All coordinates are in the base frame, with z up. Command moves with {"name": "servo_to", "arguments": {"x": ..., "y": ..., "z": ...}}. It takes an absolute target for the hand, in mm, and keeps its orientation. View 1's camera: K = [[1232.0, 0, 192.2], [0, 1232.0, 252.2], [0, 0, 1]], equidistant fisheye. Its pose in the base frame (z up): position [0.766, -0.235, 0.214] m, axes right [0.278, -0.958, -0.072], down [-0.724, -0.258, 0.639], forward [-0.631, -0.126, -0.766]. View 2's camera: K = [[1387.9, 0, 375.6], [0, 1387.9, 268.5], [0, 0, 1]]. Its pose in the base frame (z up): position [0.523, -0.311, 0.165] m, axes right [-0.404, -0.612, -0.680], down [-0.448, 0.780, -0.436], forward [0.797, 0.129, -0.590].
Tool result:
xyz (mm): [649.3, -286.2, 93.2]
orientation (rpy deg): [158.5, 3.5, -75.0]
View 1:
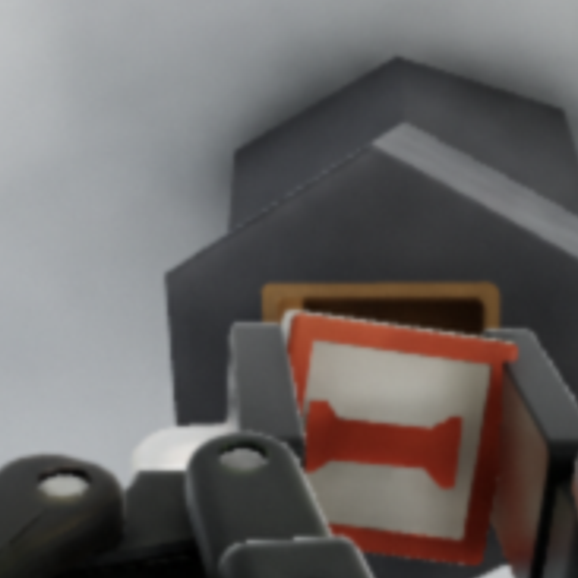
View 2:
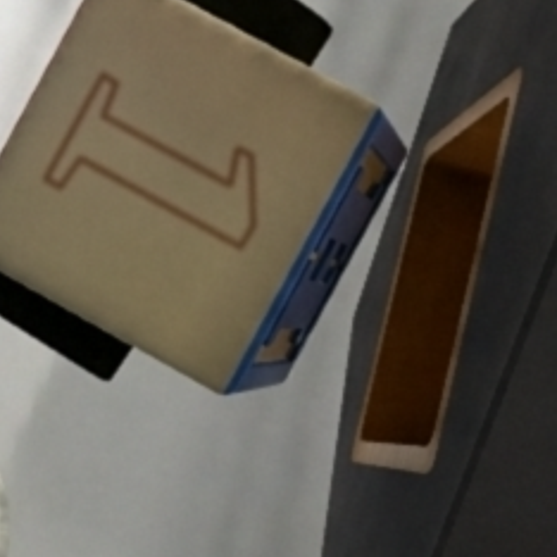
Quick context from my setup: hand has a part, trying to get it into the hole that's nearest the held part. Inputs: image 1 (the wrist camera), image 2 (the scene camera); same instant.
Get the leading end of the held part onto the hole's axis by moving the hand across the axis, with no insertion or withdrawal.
{"name": "servo_to", "arguments": {"x": 649.6, "y": -286.6, "z": 93.3}}

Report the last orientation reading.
[158.5, 3.5, -75.0]
